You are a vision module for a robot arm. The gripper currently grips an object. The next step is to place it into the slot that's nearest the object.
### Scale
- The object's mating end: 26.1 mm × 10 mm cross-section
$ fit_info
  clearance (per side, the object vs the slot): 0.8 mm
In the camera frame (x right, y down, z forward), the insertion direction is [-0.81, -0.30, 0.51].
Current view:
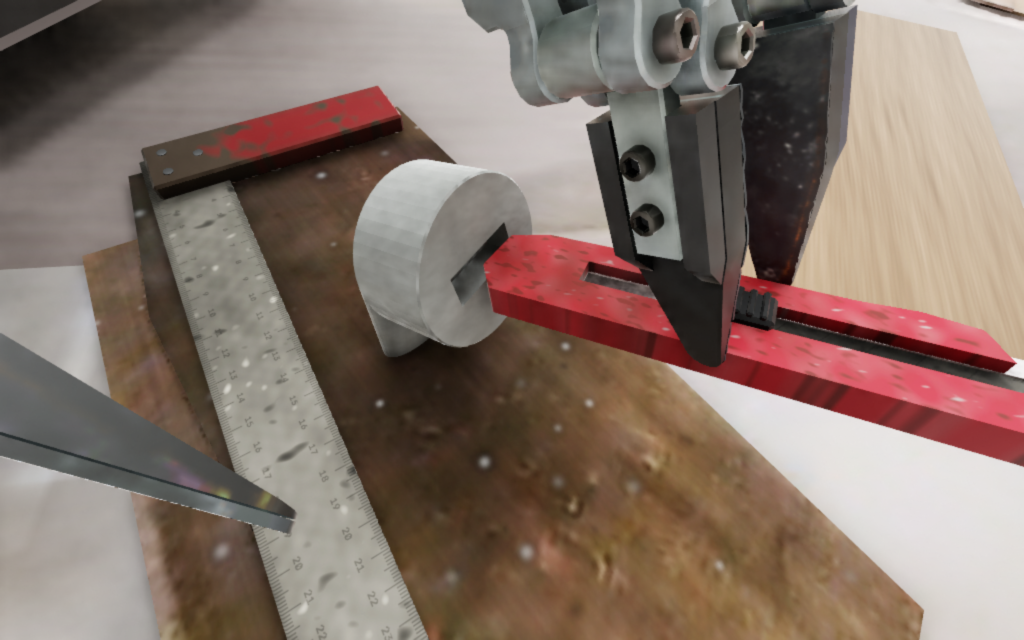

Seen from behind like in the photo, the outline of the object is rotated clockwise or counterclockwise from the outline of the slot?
clockwise
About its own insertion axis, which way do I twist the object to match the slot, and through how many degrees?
Counterclockwise, through 4 degrees.
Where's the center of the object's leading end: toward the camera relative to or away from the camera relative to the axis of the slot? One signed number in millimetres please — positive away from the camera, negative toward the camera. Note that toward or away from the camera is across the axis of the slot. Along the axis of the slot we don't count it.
0
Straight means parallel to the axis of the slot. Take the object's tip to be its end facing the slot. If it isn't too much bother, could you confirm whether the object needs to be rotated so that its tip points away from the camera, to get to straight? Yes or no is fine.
Yes
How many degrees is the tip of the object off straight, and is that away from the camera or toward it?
10°, toward the camera
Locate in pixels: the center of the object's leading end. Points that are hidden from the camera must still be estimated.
(493, 266)
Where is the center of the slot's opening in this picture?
(483, 263)
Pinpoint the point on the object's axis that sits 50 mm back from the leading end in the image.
(659, 310)
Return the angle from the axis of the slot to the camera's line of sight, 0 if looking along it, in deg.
54°
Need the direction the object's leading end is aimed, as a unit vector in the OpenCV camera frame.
[-0.90, -0.27, 0.35]
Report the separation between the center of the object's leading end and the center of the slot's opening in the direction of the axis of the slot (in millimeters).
4 mm
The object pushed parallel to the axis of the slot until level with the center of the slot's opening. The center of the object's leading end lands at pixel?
(483, 263)
